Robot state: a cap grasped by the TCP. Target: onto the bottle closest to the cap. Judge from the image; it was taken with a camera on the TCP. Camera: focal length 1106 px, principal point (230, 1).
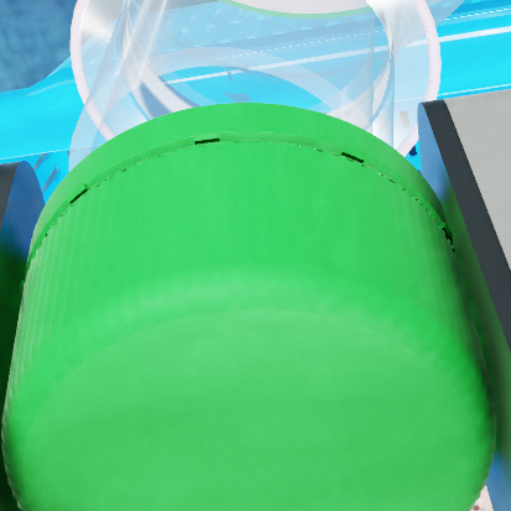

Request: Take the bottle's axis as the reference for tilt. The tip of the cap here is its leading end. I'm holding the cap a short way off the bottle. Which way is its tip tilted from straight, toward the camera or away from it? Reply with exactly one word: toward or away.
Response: away
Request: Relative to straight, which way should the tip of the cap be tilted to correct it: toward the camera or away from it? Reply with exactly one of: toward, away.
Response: toward
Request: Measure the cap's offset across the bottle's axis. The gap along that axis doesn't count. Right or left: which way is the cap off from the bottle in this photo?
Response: It's off to the right.
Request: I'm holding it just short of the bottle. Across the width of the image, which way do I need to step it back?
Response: To the left.
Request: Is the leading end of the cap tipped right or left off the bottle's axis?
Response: left
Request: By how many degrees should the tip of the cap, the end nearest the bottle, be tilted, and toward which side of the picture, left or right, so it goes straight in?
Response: 8° to the right
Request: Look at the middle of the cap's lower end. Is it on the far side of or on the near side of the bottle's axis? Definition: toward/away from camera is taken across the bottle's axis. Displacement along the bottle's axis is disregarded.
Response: far side
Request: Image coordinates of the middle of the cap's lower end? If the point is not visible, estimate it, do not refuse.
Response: (241, 276)
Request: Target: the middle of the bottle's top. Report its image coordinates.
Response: (228, 185)
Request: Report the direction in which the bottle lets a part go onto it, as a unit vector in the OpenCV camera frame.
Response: [0.12, -0.49, 0.86]
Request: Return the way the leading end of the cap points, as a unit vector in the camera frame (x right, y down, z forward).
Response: [-0.02, -0.49, 0.87]
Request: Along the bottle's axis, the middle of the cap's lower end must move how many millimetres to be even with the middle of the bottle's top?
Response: 6 mm
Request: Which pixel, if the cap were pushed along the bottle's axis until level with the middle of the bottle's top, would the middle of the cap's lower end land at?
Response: (251, 218)
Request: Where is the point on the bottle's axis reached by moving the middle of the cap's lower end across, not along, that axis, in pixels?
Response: (216, 242)
